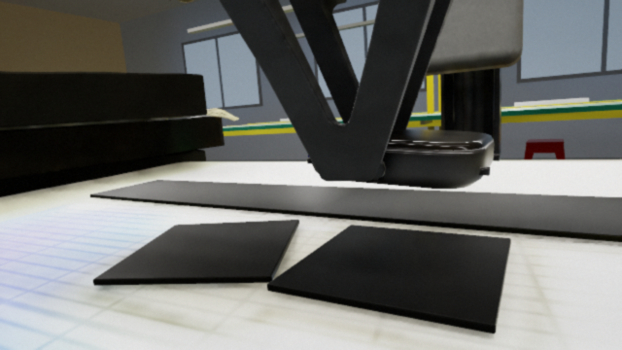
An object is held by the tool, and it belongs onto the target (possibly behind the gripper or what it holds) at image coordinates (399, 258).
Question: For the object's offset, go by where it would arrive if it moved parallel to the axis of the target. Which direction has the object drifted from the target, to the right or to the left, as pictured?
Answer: It has drifted to the right.
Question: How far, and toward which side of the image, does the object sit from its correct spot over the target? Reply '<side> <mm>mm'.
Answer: right 1.3mm
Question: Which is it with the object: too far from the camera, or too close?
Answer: Too far from the camera, 14.1 mm.
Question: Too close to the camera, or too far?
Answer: Too far.
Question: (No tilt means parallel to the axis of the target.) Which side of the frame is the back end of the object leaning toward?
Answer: Right
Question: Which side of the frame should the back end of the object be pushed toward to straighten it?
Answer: Left
